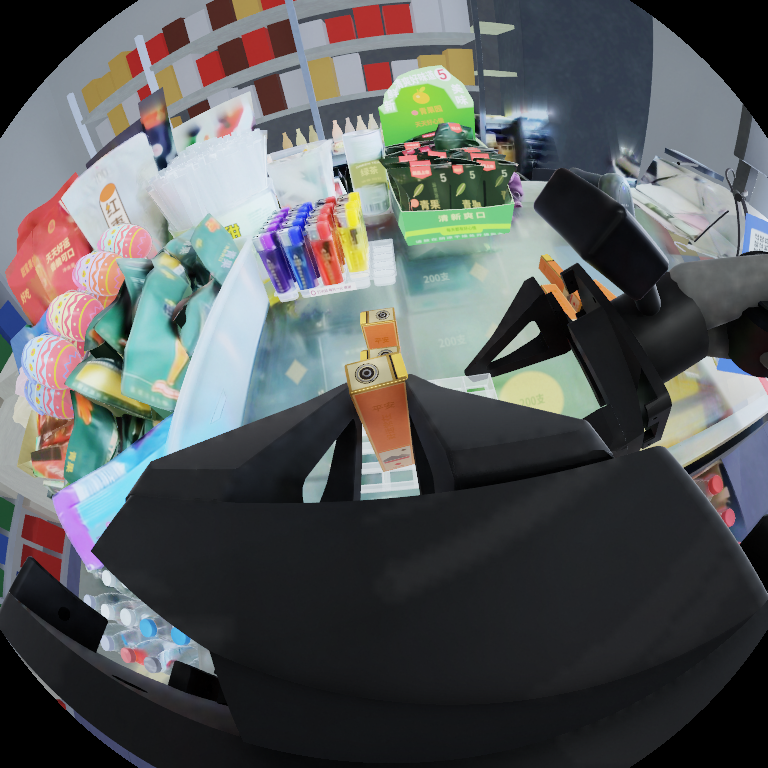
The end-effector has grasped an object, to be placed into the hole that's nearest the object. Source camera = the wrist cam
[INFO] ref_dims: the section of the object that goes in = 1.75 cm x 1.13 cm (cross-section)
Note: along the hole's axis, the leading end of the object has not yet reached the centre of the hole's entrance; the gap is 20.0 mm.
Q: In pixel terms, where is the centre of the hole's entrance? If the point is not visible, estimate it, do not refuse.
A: [399, 471]
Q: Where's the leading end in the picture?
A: [396, 458]
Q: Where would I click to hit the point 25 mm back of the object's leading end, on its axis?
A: [392, 441]
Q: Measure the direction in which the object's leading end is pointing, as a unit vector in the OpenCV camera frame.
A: [0.12, 0.53, 0.84]
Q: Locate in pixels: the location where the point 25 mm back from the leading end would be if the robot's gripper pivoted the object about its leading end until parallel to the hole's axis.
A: [391, 437]
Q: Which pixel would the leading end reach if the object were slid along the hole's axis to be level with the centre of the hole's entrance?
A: [400, 471]
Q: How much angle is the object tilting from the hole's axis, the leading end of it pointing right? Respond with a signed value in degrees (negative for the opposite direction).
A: 0
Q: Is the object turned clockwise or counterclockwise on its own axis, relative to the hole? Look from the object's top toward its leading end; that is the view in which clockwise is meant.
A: Counterclockwise
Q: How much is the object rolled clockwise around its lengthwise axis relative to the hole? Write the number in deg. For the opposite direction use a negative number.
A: -9
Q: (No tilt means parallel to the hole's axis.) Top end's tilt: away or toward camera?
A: toward
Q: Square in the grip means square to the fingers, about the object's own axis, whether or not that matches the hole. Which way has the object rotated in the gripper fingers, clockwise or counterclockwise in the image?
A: Counterclockwise
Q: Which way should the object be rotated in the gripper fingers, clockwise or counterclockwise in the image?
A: Clockwise
